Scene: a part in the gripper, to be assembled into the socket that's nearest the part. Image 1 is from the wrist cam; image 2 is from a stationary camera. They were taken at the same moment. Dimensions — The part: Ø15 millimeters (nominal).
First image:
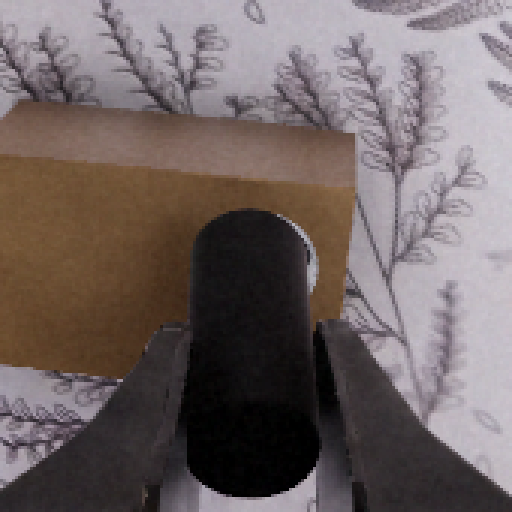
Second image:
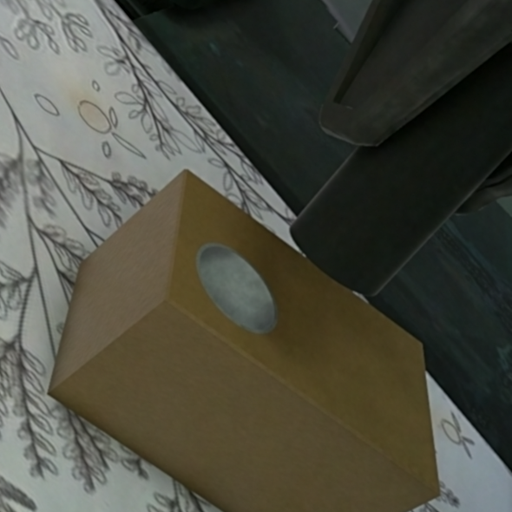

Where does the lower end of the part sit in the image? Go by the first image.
[248, 256]
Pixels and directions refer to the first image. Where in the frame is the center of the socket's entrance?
[259, 267]
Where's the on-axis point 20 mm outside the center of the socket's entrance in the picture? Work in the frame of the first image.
[248, 323]
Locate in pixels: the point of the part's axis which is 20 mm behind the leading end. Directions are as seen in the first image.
[249, 355]
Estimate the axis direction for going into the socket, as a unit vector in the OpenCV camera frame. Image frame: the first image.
[0.03, -0.40, 0.91]
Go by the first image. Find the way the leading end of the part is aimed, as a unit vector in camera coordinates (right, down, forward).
[-0.04, -0.61, 0.79]
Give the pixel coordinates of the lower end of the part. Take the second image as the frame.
[332, 260]
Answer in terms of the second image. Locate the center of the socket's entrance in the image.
[237, 287]
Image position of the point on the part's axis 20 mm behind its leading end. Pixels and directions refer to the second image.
[431, 149]
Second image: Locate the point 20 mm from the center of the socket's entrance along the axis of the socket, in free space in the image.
[333, 214]
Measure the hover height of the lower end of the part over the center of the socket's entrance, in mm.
18.7
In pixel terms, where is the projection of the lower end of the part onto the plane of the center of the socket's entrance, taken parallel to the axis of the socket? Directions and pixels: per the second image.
[239, 327]
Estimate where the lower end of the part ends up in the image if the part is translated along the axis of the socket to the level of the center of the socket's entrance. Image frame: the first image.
[258, 208]
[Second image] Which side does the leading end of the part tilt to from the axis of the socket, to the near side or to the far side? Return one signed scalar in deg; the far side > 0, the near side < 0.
-9
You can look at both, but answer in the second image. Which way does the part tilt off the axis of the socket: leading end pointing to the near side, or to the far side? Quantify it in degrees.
9° to the near side
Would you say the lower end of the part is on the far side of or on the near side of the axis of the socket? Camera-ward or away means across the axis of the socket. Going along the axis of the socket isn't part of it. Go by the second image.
near side
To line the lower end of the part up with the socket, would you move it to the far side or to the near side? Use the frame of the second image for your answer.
far side
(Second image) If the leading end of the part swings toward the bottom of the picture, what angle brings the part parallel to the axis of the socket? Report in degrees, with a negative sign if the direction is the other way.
-11
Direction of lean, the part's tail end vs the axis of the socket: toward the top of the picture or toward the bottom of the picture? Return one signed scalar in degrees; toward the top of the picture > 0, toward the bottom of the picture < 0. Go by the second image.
11
